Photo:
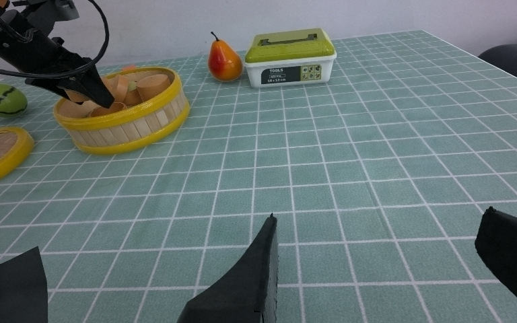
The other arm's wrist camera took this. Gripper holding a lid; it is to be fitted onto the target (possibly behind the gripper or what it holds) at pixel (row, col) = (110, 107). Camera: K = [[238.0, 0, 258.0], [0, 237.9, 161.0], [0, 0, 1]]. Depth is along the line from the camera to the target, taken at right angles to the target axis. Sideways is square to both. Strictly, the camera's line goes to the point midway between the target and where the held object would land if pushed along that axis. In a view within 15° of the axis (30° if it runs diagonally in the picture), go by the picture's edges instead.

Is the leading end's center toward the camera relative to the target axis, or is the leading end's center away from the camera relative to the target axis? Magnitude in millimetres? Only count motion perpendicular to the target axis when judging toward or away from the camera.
Can't tell exactly from this view: somewhere between 14.0 mm toward and 5.0 mm away. A closer look or another angle would help.
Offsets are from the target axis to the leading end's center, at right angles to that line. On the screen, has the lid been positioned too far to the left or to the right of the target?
It has been positioned too far to the left.
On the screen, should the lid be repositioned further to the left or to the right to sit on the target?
It should be repositioned further to the right.
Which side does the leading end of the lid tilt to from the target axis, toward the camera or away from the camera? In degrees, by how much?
1° toward
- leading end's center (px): [92, 93]
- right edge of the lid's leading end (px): [111, 87]
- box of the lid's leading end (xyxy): [71, 86, 111, 102]
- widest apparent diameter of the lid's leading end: 42 px
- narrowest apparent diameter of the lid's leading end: 11 px
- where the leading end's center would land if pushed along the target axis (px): [103, 112]
